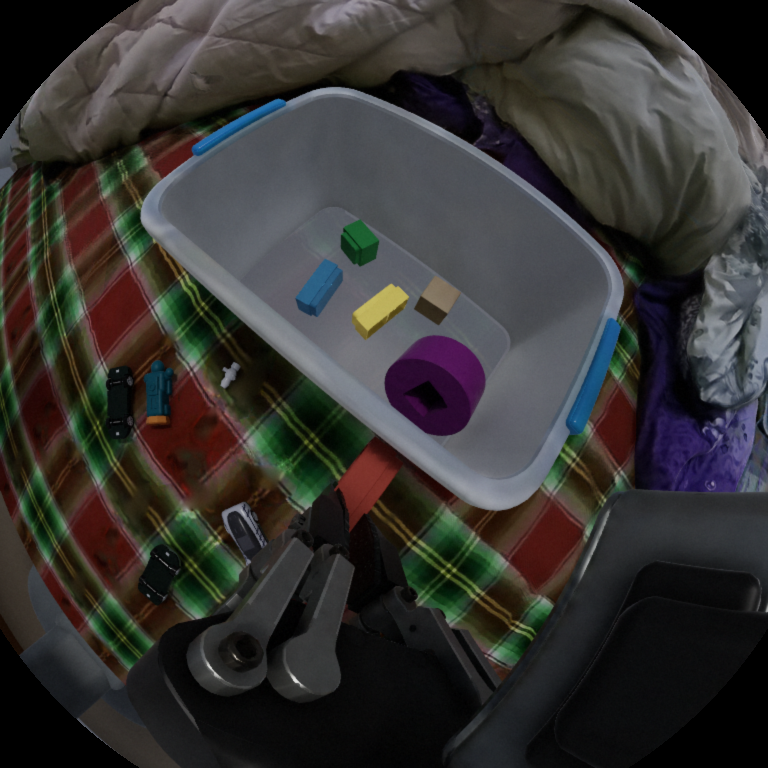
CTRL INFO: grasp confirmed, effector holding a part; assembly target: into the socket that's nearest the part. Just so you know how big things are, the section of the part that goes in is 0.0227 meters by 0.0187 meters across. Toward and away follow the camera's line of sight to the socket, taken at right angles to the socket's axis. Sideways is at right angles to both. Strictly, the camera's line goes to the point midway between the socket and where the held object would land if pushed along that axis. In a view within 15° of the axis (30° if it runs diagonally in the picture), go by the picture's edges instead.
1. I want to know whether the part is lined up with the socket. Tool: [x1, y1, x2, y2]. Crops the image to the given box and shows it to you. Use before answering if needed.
[330, 310, 550, 530]
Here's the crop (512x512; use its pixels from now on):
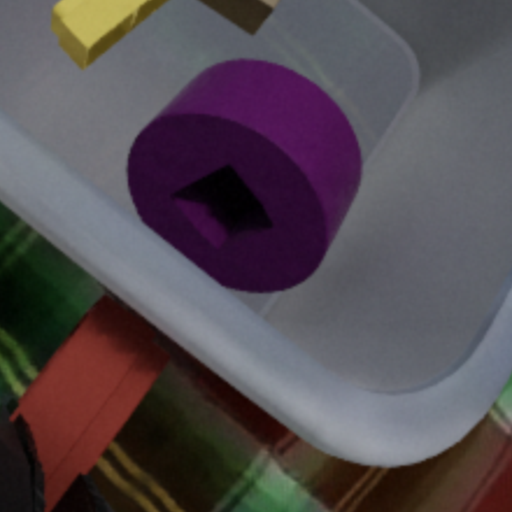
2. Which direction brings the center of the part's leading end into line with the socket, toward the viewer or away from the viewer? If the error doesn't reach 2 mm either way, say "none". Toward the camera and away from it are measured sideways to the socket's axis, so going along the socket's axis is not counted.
away
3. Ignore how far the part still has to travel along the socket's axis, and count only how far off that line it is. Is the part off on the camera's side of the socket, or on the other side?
the camera's side
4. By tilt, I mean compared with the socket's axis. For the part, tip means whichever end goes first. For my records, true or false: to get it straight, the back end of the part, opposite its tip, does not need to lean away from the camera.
True
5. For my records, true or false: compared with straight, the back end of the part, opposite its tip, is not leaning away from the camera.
False
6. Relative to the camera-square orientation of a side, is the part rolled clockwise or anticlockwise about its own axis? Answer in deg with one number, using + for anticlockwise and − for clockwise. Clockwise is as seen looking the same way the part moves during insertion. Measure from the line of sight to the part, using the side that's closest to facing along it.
-6
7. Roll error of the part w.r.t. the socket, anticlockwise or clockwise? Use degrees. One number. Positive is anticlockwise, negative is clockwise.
15
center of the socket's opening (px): (221, 209)
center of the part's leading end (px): (130, 328)
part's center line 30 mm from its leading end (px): (45, 441)
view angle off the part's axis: 77°
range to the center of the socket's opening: 19.5 cm
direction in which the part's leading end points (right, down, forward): [0.58, -0.72, 0.38]
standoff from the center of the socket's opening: 51 mm
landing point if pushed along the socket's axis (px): (233, 192)
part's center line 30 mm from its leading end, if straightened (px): (49, 431)
